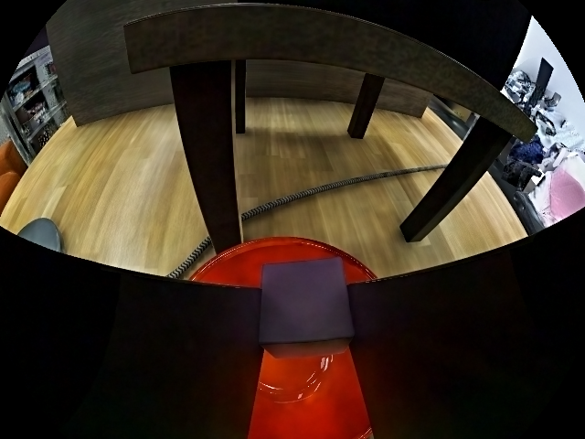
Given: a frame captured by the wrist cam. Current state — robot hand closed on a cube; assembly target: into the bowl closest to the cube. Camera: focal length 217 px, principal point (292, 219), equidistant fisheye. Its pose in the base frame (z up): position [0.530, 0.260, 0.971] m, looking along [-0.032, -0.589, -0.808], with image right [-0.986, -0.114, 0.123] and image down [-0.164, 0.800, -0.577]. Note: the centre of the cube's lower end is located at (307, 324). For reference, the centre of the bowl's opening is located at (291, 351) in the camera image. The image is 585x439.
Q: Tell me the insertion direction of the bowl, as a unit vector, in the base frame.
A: [0.00, 0.00, -1.00]

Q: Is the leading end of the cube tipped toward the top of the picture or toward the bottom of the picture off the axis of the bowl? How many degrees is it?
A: Down, 10°

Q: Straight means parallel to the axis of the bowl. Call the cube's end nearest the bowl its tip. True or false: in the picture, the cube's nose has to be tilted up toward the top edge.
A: True

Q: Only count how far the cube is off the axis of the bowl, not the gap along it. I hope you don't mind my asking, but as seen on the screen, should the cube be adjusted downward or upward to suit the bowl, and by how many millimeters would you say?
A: Downward, 10 mm

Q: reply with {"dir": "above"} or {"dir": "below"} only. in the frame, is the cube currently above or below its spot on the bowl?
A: {"dir": "above"}
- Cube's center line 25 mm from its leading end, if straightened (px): (324, 311)
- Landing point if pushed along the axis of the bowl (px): (303, 327)

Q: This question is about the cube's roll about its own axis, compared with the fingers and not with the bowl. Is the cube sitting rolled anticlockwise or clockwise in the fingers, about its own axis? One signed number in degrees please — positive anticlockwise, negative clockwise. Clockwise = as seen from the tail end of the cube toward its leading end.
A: 0

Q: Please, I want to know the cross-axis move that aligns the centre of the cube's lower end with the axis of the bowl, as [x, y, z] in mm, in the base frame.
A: [3.6, 10.7, 0.0]

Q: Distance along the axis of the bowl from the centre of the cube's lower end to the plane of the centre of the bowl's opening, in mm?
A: Can't tell exactly when looking along the axis: about 5 to 16 mm. A look from the side would settle it.
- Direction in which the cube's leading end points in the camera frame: [0.11, 0.71, 0.69]

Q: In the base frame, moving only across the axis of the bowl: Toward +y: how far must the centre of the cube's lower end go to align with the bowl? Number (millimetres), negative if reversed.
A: 11

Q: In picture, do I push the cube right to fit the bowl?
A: No

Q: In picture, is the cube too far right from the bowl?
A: Yes

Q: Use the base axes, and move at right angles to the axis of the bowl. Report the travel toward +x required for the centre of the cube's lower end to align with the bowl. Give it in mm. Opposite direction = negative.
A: 4

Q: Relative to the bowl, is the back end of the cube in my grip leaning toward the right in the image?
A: No

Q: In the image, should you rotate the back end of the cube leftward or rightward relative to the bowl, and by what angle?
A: Rightward, 13°
